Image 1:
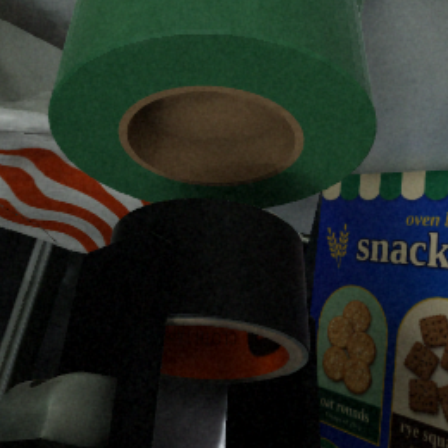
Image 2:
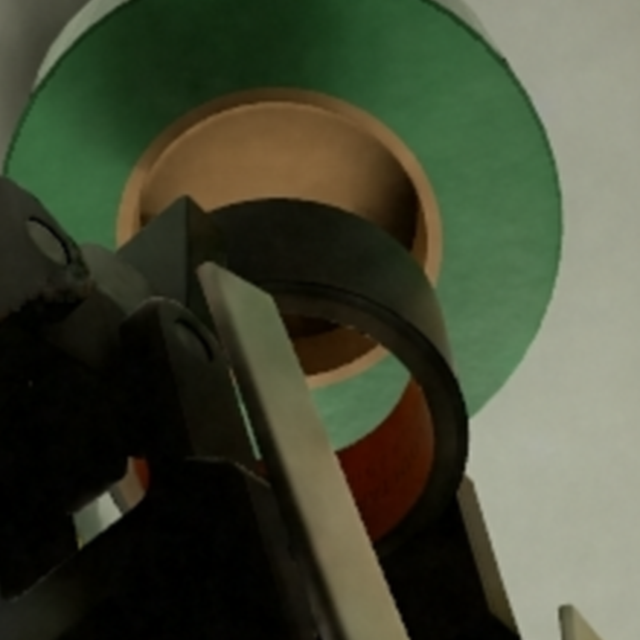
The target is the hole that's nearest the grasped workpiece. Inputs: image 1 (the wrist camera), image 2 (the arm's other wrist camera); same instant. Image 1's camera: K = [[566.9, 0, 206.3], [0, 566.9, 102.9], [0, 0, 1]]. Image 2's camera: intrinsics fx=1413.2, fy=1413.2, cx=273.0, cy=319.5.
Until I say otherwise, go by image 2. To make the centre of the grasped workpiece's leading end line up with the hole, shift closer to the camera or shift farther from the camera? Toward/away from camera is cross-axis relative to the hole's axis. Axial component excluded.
Closer
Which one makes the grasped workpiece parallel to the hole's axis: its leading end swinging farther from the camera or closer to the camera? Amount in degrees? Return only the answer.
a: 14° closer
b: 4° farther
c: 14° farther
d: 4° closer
b
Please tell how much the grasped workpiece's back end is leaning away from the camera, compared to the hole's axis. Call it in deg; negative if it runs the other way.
4
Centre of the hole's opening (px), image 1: (210, 142)
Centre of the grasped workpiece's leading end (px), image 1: (207, 245)
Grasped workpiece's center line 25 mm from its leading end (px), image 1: (201, 353)
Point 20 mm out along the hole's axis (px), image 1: (207, 207)
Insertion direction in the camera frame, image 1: [0.04, -0.81, 0.59]
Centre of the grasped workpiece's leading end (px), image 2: (280, 348)
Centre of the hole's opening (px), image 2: (279, 246)
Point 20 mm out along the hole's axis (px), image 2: (281, 296)
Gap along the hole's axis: 32 mm
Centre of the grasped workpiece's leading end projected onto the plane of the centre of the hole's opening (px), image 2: (278, 263)
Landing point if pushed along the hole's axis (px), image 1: (212, 136)
